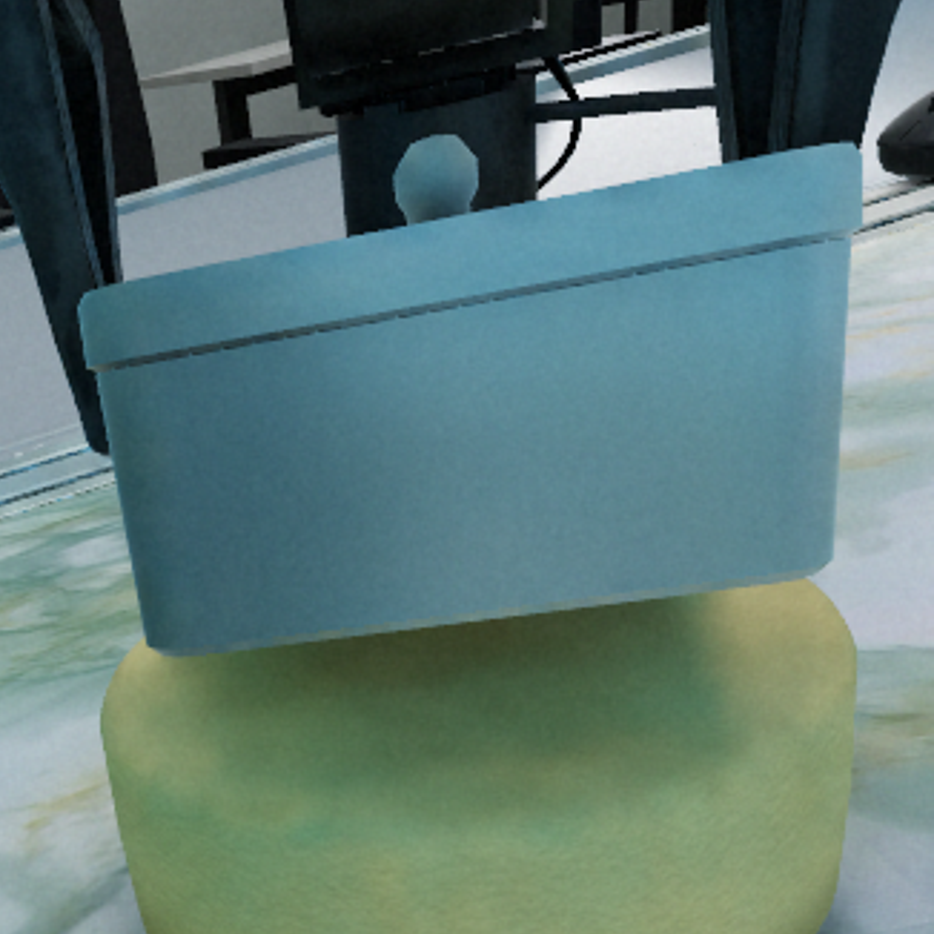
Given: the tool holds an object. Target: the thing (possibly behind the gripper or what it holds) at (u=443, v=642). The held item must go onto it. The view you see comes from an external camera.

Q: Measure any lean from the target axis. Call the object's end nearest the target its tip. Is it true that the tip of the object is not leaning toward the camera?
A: No

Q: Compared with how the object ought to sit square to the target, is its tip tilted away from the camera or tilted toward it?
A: Toward it

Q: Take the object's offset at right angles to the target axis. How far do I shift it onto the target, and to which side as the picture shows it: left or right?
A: 0.9 mm to the left

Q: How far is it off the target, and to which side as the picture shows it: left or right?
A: 0.9 mm to the right
